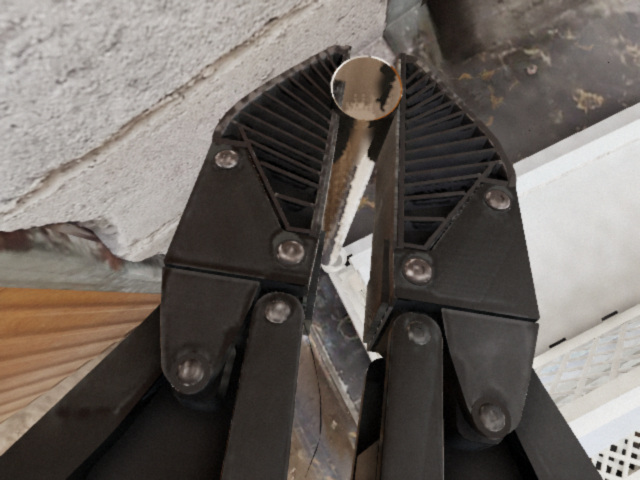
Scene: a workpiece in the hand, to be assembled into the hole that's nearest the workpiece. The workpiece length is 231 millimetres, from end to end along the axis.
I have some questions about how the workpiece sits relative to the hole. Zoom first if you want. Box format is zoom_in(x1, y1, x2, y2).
zoom_in(270, 200, 370, 300)
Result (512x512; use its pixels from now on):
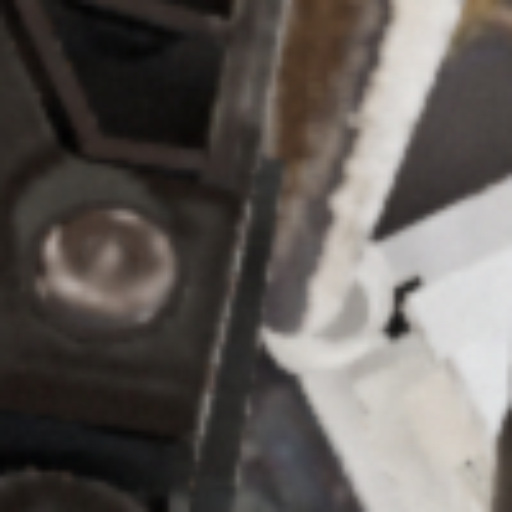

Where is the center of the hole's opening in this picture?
x=331, y=291

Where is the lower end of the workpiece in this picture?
x=294, y=284

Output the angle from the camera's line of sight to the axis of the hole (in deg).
7 degrees

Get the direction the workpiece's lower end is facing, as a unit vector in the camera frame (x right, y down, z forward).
[-0.02, 0.19, 0.98]

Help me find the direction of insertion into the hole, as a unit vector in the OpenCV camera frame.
[-0.01, 0.16, 0.99]

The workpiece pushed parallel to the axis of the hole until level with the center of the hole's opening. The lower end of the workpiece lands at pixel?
x=289, y=304

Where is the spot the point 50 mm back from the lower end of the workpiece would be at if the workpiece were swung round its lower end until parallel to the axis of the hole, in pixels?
x=307, y=237

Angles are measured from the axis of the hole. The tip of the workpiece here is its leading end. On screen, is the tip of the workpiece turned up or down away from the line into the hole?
down

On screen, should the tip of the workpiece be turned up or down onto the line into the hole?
up

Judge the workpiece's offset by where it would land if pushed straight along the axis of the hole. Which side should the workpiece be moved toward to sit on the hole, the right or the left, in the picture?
right

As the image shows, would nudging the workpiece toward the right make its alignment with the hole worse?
No
